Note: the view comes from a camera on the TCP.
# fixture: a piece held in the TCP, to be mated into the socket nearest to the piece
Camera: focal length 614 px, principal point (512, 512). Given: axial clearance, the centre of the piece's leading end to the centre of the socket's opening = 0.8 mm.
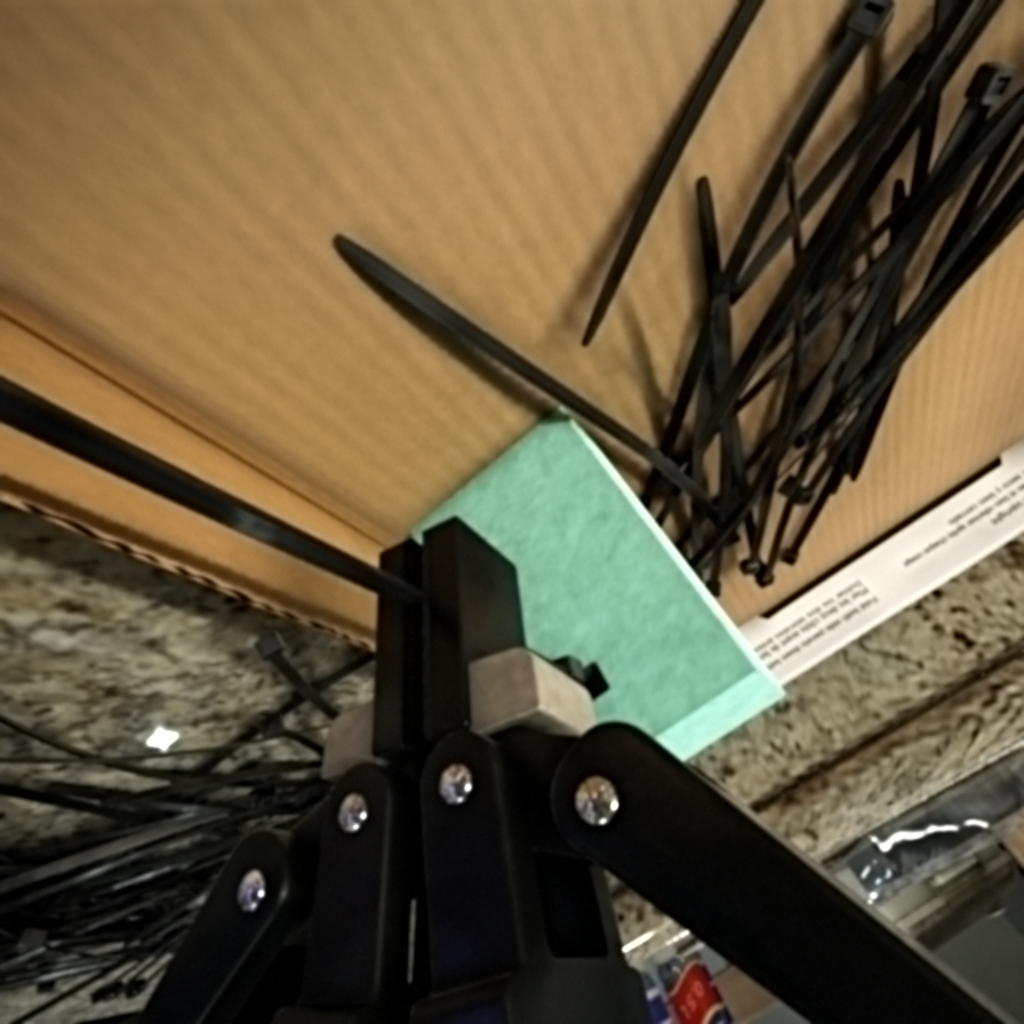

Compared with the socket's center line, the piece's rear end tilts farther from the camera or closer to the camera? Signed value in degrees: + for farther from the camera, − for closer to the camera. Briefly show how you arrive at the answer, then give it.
If it were straight, the piece would be seen about 28° from end-on
It's seen about 31° from end-on
Its rear end leans 31 - 28 = 3° farther from the camera, so its leading end points closer to the camera
Answer: +3
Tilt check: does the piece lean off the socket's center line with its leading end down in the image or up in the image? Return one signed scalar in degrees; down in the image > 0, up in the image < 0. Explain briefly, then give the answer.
Leading end at (572, 677)
50 mm back along its center line: (441, 605)
If it were straight, that would be at (444, 622)
The difference has a component of 14.2 px up in the image
At about 5.93 px/mm, that's 14.2 / 5.93 = 2.4 mm
Its rear end leans asin(2.4 / 50) = 3° that way, so its leading end points down in the image
Answer: +3
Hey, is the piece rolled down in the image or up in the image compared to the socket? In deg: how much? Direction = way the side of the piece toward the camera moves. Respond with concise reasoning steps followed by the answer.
Across its leading end, its midline runs from (570, 667) to (574, 688)
Matched to the socket, that would run from (568, 668) to (577, 687)
So it's rolled about 16° down in the image
Answer: Down, 16°
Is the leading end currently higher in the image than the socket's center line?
Yes
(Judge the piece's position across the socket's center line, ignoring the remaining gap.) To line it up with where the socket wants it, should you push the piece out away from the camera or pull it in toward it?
Pull in
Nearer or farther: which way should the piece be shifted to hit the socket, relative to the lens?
Nearer
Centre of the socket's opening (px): (585, 686)
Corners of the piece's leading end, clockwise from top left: (556, 672), (584, 662), (588, 683), (560, 693)
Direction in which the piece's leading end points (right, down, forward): [0.53, 0.44, 0.72]
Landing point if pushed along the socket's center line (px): (574, 678)
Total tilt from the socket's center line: 4°
